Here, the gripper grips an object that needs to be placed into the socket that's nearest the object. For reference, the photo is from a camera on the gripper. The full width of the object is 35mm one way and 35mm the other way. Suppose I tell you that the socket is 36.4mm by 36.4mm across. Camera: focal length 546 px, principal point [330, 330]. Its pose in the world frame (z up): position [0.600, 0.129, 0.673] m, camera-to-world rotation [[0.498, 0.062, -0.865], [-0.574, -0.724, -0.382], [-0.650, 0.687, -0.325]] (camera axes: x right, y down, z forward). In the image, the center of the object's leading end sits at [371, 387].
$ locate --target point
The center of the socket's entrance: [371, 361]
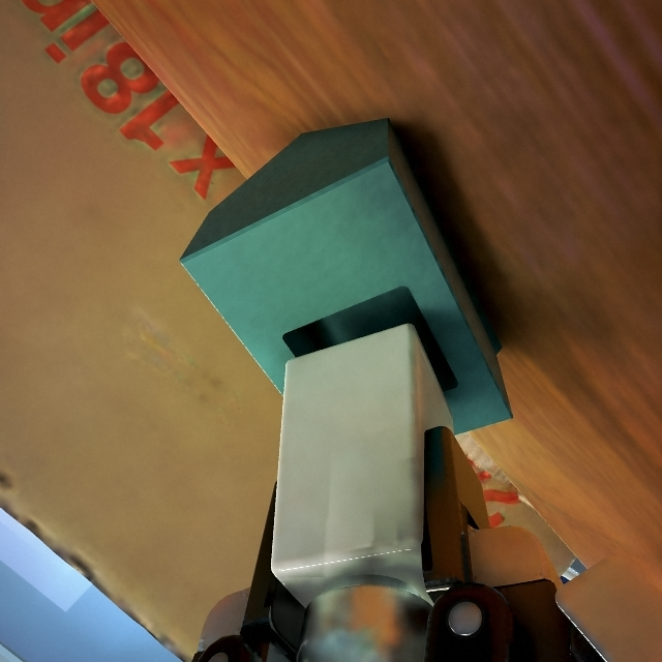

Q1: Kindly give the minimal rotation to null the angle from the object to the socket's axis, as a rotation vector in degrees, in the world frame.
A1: [-1, 0, 1]
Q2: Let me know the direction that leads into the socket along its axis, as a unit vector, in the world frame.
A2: [-0.70, 0.07, -0.71]
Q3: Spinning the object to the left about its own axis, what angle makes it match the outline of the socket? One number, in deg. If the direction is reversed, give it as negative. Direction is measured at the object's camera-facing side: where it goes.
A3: 5
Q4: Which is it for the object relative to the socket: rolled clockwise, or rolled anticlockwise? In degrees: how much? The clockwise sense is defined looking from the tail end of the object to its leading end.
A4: 5 degrees clockwise
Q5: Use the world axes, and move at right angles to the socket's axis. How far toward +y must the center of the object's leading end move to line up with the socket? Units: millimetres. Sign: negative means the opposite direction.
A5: 4.4
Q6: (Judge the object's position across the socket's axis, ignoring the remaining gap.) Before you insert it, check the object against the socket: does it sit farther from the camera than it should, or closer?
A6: Farther
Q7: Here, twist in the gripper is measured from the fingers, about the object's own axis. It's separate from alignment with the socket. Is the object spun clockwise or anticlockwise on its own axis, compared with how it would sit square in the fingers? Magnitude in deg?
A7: 6 degrees clockwise
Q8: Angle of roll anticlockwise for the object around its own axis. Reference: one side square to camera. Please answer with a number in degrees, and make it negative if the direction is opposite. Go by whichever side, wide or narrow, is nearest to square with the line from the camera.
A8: 21
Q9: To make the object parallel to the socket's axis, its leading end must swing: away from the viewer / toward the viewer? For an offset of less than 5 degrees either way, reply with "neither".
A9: neither
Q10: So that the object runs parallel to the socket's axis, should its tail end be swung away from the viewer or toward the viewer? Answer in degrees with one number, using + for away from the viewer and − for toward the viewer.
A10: -1
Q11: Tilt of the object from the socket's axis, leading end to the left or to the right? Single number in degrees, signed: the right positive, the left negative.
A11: -1
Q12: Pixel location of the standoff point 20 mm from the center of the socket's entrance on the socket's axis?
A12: [370, 413]
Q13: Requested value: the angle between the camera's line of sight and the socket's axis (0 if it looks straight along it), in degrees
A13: 39
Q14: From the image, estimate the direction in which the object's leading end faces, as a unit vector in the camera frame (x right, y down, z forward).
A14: [0.06, -0.60, 0.80]
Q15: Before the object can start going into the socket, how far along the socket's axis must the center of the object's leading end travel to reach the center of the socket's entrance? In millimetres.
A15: 4.7 mm
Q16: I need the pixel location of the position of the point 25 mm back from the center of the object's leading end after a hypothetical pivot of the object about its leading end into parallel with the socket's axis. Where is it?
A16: [369, 459]
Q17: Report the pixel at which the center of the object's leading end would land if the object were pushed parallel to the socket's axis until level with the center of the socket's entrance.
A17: [371, 376]
